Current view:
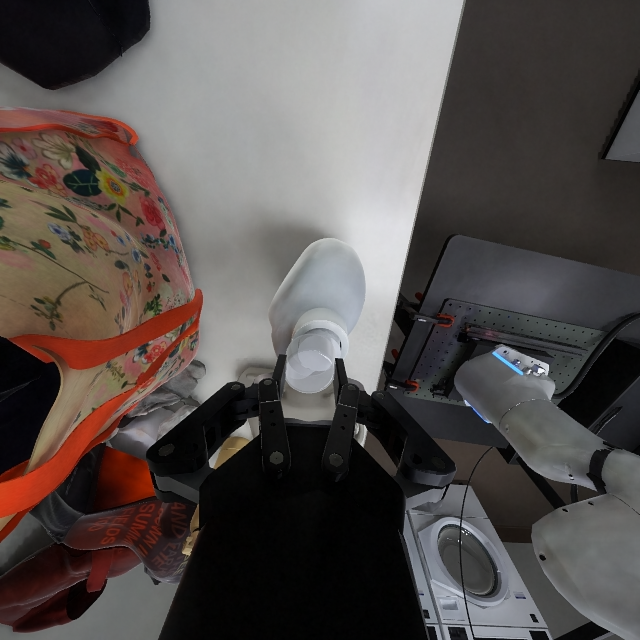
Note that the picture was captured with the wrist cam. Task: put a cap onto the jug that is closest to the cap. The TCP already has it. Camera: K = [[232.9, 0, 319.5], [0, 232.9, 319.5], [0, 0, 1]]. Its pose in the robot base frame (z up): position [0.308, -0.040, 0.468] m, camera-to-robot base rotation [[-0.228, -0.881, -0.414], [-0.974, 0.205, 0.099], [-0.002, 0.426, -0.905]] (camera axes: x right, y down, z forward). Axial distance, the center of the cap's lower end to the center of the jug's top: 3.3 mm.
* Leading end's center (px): [310, 355]
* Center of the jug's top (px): [319, 353]
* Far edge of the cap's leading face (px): [310, 376]
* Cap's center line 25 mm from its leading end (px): [309, 371]
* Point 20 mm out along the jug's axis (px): [319, 366]
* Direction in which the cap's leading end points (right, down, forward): [-0.01, -0.39, 0.92]
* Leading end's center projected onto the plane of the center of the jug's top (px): [310, 353]
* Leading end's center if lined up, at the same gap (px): [319, 355]
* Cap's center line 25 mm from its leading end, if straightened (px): [309, 372]
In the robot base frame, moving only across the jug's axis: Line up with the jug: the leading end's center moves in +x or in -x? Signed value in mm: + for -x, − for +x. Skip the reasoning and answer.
+2
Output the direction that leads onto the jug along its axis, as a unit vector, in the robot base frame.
[0.00, 0.00, -1.00]
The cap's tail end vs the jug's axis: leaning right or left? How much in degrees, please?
Right, 0.5°
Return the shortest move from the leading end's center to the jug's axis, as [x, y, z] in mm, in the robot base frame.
[-1.9, -7.6, 0.0]
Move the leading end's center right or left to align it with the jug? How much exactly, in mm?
Right, 8 mm
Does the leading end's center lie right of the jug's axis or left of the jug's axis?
Left
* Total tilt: 2.5°
